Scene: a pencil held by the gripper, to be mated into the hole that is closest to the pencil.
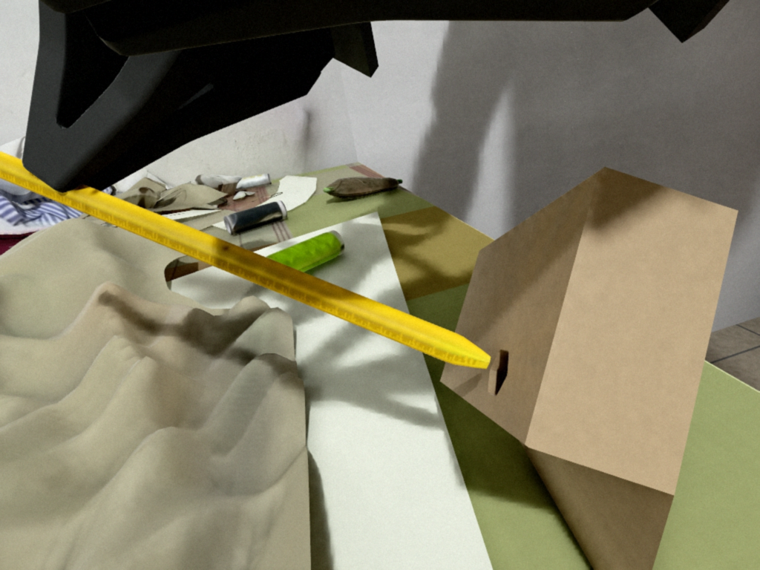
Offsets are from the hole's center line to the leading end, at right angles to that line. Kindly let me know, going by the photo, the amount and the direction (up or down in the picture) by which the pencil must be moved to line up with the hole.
Down, 1 mm
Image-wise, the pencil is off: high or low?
High
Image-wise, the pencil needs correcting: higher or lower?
Lower
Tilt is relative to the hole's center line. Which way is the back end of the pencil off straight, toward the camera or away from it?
Away from the camera, by 8°.
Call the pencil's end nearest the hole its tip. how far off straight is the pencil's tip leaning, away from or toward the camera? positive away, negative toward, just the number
-8°
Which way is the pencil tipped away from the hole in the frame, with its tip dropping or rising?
dropping
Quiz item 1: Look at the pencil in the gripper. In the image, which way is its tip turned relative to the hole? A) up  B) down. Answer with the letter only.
B
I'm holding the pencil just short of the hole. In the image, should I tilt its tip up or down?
Up
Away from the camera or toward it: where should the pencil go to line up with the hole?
Toward it
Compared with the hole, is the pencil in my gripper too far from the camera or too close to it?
It's too far from the camera.
